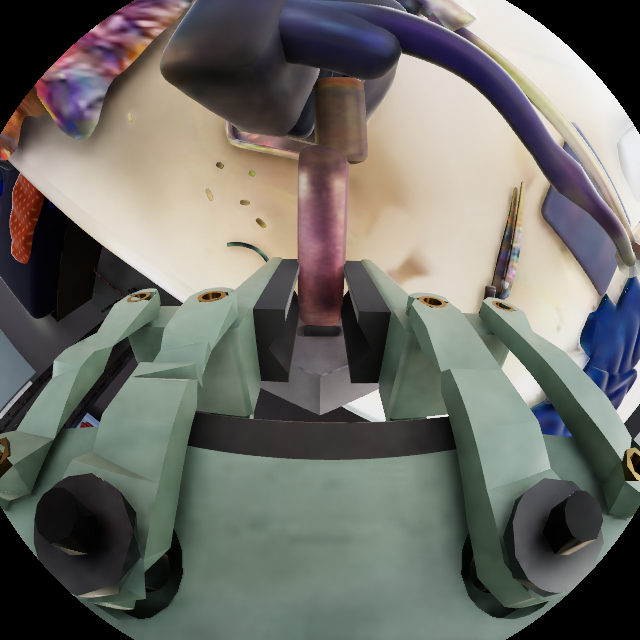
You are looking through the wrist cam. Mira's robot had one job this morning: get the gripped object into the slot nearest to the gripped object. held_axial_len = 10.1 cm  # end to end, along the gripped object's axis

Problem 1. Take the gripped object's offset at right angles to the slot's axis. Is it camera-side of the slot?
Yes.
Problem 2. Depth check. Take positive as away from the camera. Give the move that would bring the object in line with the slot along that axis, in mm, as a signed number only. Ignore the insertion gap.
+5
